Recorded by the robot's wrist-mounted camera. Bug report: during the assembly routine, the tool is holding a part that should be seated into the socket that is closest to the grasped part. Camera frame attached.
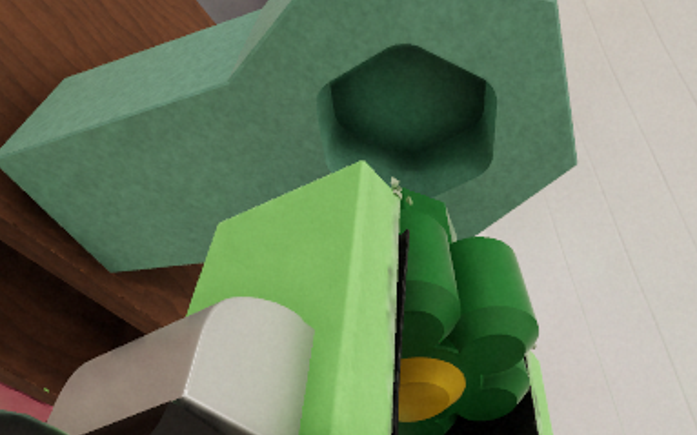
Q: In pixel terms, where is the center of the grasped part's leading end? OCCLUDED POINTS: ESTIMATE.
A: (397, 233)
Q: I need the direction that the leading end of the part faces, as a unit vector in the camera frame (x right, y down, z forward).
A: [-0.10, -0.64, 0.76]
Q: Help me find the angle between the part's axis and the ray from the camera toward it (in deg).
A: 42.8°
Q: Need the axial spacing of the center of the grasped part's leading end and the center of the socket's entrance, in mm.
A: 30.9 mm
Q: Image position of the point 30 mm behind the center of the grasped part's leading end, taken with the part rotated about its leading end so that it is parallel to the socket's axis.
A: (394, 382)
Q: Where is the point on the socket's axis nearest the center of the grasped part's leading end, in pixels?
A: (407, 231)
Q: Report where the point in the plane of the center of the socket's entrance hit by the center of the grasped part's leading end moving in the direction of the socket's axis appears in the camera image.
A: (399, 135)
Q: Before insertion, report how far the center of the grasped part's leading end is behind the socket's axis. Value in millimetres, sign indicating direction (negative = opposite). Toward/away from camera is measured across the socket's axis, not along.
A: 0.5
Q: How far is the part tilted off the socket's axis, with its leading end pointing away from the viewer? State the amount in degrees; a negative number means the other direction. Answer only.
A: 2.5
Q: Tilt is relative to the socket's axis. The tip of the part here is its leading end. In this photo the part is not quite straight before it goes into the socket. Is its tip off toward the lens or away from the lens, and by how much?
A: Away from the lens, 2.5°
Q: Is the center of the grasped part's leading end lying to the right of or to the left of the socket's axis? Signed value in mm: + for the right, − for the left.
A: -1.8
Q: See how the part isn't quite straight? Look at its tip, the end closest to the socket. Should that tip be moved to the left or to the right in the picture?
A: Right
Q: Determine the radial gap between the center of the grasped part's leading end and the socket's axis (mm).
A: 1.9 mm
